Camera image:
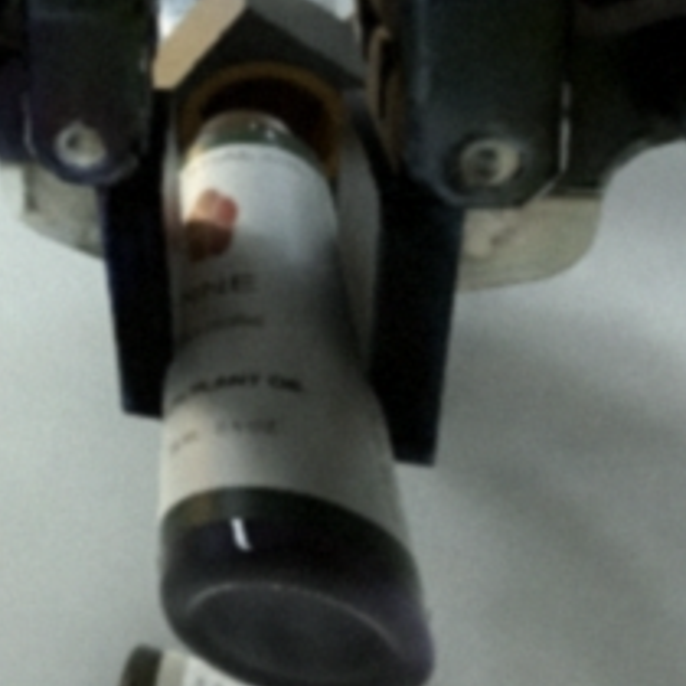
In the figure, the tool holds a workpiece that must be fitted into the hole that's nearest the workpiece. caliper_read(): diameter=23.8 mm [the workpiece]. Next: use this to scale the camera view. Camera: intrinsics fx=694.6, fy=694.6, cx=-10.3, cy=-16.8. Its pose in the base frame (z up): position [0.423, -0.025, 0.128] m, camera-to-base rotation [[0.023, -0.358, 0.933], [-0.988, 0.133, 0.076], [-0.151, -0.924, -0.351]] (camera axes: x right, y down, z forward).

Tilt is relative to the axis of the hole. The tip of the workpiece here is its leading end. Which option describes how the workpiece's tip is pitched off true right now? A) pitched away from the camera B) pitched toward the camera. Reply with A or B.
B
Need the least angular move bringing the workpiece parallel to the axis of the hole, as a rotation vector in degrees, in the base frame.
[1, 3, 0]
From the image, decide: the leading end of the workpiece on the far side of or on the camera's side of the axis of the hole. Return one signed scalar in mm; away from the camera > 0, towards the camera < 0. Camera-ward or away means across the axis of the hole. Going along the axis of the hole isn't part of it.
-2.6
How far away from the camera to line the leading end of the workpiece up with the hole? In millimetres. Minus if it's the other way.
2.6
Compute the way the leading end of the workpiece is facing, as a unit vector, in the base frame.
[0.97, -0.25, 0.06]
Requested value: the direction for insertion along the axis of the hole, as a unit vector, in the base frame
[0.97, -0.24, 0.00]
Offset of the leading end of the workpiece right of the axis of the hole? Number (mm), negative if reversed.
-3.5
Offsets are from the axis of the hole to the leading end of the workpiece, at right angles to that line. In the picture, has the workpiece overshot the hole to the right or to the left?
It has overshot to the left.
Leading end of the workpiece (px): [244, 147]
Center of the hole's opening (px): [263, 133]
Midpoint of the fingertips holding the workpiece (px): [263, 370]
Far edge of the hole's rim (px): [270, 187]
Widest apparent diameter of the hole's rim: 141 px
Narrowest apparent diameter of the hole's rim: 111 px
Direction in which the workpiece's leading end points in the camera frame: [0.26, -0.44, 0.86]
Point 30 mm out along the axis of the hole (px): [281, 249]
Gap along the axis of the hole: 7.6 mm
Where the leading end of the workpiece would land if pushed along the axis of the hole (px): [242, 123]
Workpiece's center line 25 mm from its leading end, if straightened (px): [255, 248]
